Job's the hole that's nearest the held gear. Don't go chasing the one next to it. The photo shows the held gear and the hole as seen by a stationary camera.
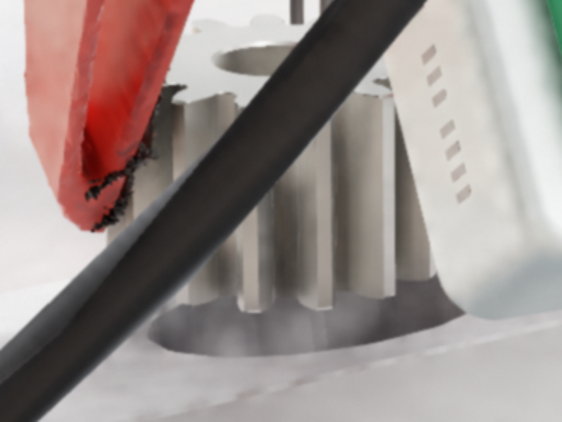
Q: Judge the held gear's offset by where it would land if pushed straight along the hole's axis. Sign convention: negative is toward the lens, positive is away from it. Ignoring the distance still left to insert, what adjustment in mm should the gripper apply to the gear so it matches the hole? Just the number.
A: -6

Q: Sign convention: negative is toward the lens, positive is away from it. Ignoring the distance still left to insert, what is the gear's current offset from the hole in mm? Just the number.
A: 6

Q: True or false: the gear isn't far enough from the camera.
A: False

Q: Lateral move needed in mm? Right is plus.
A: 4 mm

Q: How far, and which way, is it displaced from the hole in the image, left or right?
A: 4 mm left

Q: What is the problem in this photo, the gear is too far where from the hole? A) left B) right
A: A

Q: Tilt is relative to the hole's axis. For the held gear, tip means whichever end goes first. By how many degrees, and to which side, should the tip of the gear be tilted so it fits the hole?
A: 6° to the right

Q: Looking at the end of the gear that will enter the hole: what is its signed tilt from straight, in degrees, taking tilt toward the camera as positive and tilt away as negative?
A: -6°

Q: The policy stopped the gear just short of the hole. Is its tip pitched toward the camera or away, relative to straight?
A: Its tip is pitched away from the camera.

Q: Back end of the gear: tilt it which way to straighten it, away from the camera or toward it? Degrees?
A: Away from the camera, 6°
